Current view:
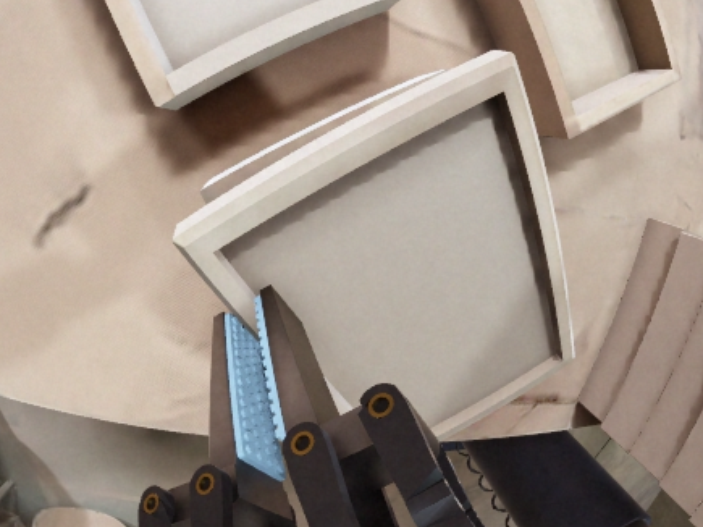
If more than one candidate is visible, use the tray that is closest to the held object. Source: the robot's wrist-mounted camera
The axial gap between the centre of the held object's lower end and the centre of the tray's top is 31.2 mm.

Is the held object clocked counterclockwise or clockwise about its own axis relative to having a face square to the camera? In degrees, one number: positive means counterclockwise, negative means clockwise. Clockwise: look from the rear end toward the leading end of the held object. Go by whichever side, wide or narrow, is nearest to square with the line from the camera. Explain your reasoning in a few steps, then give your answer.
Across its leading end, its midline runs from [301, 374] to [546, 234]
Square to the camera, that would run from [307, 380] to [544, 226]
So it's rolled about 5° clockwise
So: -5

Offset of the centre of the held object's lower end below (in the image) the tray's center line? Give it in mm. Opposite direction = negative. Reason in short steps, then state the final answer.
Leading end at [427, 305], tray at [404, 284]
Gap along the axis ≈ 31.2 mm
Pushed straight on, it lands at [404, 281]
Its miss has a component of 3.3 px up in the image
Scale that way ≈ 1.84 px/mm
Offset = 3.3 / 1.84 = 1.8 mm
So: -1.8

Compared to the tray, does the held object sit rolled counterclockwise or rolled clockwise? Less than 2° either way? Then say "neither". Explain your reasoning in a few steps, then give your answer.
Across its leading end, its midline runs from [301, 374] to [546, 234]
Matched to the tray, that would run from [297, 368] to [547, 241]
So it's rolled about 4° counterclockwise
So: counterclockwise

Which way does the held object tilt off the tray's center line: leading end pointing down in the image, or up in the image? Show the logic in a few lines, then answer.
Leading end at [427, 305]
10 mm back along its center line: [436, 319]
If it were straight, that would be at [436, 315]
The difference has a component of 4.5 px down in the image
At about 2.13 px/mm, that's 4.5 / 2.13 = 2.1 mm
Its rear end leans asin(2.1 / 10) = 12° that way, so its leading end points up in the image
So: up
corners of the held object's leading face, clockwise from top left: [175, 225], [495, 48], [564, 345], [378, 452]
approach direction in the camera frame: [-0.23, -0.29, 0.93]
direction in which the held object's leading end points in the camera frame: [-0.24, -0.49, 0.84]
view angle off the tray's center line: 29°
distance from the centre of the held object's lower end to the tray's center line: 1.8 mm
